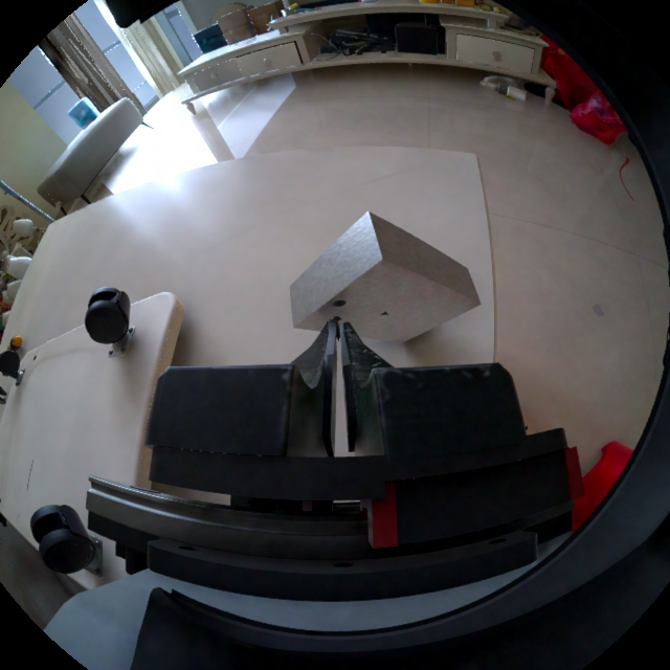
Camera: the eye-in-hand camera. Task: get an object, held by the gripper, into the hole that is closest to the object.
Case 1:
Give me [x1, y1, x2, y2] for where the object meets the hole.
[300, 270, 410, 380]
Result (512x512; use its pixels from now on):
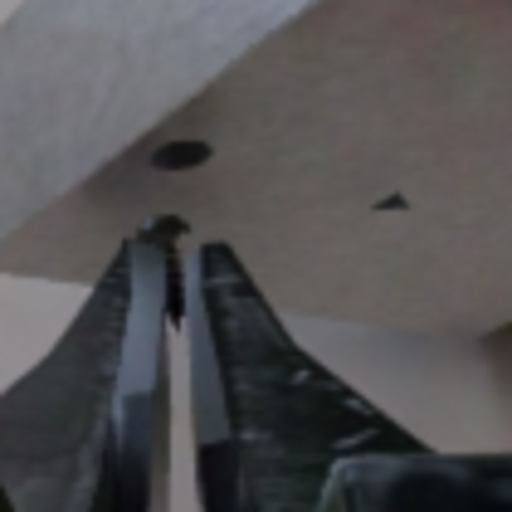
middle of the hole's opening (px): (181, 155)
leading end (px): (160, 219)
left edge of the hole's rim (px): (148, 160)
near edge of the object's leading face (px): (159, 213)
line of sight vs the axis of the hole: 63°
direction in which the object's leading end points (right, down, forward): [-0.16, -0.98, 0.14]
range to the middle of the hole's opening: 14.2 cm
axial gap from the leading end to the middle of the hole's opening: 3 mm
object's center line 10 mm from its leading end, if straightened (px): (173, 302)
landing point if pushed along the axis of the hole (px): (155, 192)
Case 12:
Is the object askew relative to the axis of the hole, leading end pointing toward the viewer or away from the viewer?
toward
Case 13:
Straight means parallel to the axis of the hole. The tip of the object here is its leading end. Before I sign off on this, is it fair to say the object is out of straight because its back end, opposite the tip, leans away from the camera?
Yes
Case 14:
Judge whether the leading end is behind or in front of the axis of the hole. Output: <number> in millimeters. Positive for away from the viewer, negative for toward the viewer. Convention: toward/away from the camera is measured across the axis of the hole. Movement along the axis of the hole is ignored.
8
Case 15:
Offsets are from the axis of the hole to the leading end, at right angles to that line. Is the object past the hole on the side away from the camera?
Yes
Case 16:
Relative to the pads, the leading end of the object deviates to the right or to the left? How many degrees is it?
8° left
